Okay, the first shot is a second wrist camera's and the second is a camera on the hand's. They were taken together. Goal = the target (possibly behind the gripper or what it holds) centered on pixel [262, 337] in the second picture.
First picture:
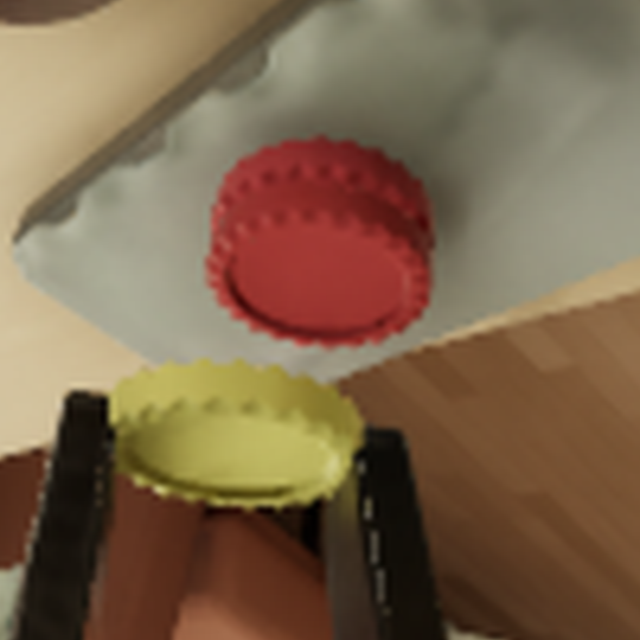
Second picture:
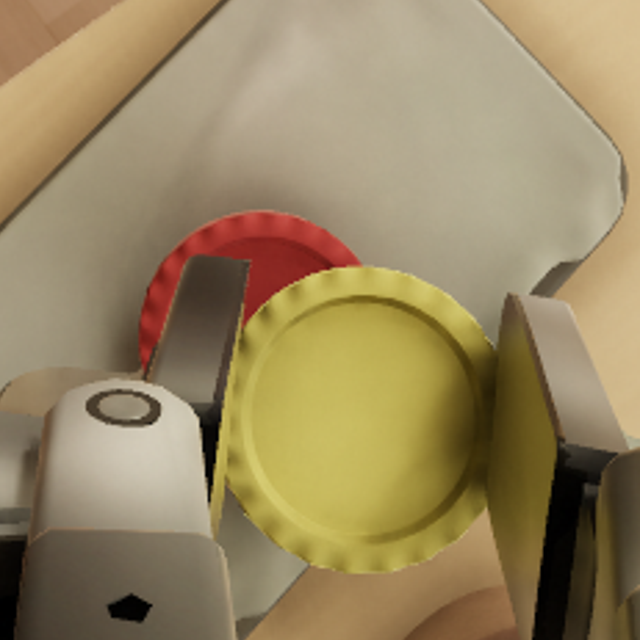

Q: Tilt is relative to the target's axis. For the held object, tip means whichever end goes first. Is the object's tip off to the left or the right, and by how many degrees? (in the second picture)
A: The right, 5°

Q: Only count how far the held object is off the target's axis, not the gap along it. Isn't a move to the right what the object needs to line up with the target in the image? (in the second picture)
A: No

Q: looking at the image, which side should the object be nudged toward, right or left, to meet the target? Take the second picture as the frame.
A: left

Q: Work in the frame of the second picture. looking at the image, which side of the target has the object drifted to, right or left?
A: right

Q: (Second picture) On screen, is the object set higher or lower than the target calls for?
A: lower

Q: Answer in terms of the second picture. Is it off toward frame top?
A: No

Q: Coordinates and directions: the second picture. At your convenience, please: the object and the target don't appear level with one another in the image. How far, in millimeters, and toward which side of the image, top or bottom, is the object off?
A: Toward the bottom, 4.5 mm

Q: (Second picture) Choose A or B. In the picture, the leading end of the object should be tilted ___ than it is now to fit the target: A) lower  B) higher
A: B

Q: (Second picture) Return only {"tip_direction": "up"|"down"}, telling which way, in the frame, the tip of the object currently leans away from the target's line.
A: {"tip_direction": "down"}

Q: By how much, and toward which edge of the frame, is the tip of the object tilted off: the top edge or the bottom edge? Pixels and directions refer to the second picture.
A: 6° toward the bottom edge
